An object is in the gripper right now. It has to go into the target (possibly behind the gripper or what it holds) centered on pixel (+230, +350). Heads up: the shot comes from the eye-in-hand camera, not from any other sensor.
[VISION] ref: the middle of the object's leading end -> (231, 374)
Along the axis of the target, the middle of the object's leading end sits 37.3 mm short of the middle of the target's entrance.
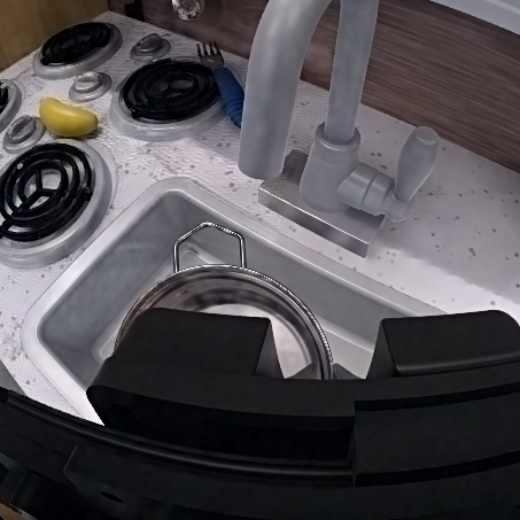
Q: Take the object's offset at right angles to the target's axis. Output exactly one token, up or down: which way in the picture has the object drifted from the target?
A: down

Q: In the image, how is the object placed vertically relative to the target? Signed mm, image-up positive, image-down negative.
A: -21.7 mm

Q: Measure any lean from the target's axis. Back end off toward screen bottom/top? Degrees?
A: Toward screen bottom, 12°

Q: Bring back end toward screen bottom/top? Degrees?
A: Toward screen top, 12°

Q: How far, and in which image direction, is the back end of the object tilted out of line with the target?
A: 6° to the left

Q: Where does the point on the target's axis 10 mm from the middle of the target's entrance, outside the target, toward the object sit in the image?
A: (228, 346)

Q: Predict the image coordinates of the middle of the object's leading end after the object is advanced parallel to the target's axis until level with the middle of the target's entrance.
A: (239, 385)
